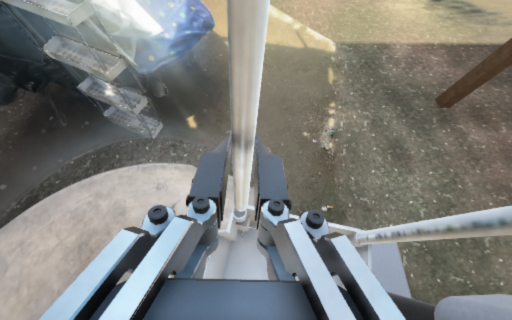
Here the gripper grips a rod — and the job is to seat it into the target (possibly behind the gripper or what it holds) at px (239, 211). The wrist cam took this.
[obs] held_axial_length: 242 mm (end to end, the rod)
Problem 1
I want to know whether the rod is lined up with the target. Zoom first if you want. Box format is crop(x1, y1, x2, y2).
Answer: crop(210, 150, 310, 250)
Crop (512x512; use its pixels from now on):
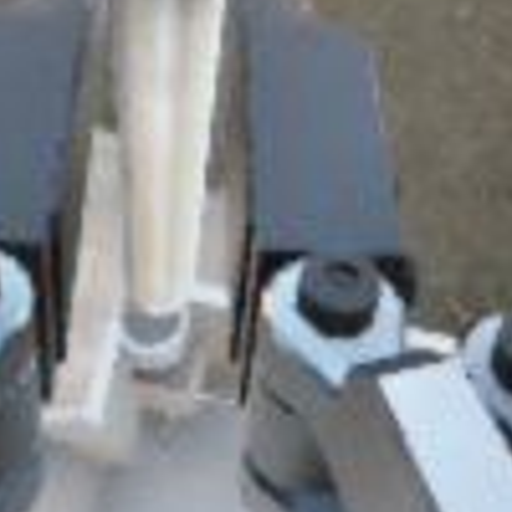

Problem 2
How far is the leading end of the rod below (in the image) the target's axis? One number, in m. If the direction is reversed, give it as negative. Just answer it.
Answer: 0.000

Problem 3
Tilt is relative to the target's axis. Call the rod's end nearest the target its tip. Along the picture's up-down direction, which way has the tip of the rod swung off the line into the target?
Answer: Downward

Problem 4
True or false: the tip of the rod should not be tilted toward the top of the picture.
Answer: False
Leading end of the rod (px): (157, 284)
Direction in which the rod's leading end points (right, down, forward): [-0.07, 0.54, 0.84]

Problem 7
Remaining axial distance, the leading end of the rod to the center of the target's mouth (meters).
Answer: Unclear from nearly end-on: about 0.031 to 0.058 m. A look from the side would help.
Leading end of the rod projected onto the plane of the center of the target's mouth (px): (160, 314)
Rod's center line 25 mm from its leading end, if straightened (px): (156, 257)
